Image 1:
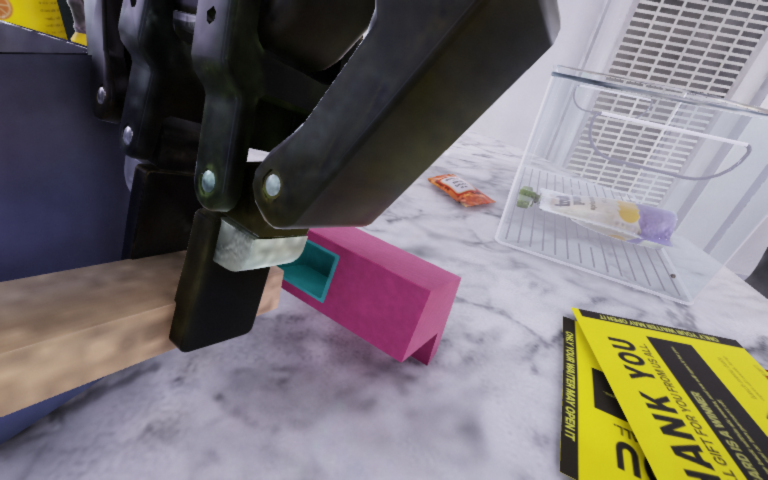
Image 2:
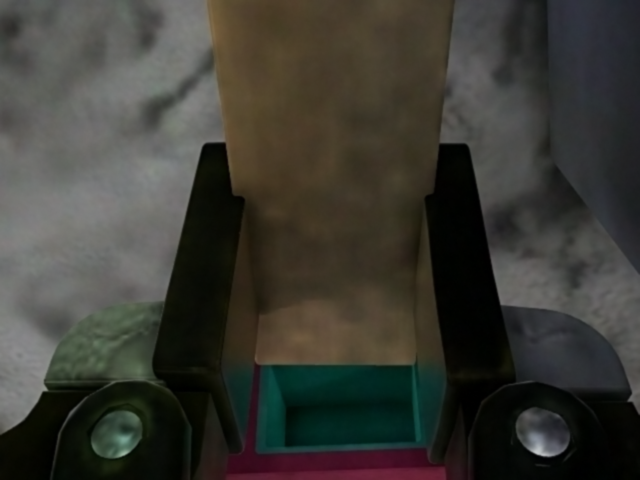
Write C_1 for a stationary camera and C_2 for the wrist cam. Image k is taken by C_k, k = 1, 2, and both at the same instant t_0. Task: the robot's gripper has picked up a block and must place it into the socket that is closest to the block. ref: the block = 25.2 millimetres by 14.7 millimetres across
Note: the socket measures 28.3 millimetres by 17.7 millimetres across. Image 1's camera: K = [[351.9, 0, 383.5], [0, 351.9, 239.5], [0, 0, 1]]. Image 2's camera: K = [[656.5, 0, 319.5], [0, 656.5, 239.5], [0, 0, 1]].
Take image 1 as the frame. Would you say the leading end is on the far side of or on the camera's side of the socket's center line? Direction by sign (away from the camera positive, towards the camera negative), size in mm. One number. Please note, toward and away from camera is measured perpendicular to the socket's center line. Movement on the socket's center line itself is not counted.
1.8
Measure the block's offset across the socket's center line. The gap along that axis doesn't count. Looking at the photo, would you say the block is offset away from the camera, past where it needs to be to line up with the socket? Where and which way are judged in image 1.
Yes
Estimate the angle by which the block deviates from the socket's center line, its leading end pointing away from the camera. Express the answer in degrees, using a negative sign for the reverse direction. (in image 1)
-10
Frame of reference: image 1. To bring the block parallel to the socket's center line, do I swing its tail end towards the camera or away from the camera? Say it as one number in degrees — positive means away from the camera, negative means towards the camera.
-10
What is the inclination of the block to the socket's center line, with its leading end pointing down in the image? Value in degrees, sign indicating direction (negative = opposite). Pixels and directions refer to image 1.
-8
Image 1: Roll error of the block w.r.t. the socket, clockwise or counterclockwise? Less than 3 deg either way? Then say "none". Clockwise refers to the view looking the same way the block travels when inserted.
none
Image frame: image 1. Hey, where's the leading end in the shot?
[257, 272]
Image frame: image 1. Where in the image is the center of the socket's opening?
[300, 262]
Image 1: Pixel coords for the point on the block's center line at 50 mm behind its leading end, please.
[72, 324]
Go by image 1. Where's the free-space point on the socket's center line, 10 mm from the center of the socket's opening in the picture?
[283, 264]
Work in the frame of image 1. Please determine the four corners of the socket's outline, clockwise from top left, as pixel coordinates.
[281, 228], [335, 257], [320, 298], [269, 267]
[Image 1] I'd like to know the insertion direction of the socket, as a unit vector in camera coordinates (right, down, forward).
[0.44, -0.01, 0.90]
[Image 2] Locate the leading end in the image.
[335, 331]
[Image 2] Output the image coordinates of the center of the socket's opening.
[341, 398]
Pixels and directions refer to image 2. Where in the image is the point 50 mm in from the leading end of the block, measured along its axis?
[331, 44]
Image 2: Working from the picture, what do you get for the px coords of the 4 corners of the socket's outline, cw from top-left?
[269, 360], [412, 353], [421, 441], [265, 447]
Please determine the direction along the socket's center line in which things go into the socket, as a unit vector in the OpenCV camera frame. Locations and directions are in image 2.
[0.11, 0.61, 0.78]
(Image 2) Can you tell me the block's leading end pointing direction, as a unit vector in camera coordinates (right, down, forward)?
[0.02, 0.76, 0.65]
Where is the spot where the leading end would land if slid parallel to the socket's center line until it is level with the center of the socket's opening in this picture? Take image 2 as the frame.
[344, 386]
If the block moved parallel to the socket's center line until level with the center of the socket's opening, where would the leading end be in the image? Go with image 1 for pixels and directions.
[297, 267]
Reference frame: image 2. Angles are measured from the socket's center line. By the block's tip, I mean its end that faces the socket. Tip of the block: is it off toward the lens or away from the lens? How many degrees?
Toward the lens, 11°
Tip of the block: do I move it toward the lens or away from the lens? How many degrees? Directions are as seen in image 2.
Away from the lens, 11°
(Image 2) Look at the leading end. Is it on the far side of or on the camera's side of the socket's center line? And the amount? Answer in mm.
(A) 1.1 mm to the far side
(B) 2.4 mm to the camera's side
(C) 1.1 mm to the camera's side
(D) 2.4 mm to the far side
D
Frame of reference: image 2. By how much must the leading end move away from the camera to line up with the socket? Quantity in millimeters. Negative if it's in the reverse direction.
-2.4
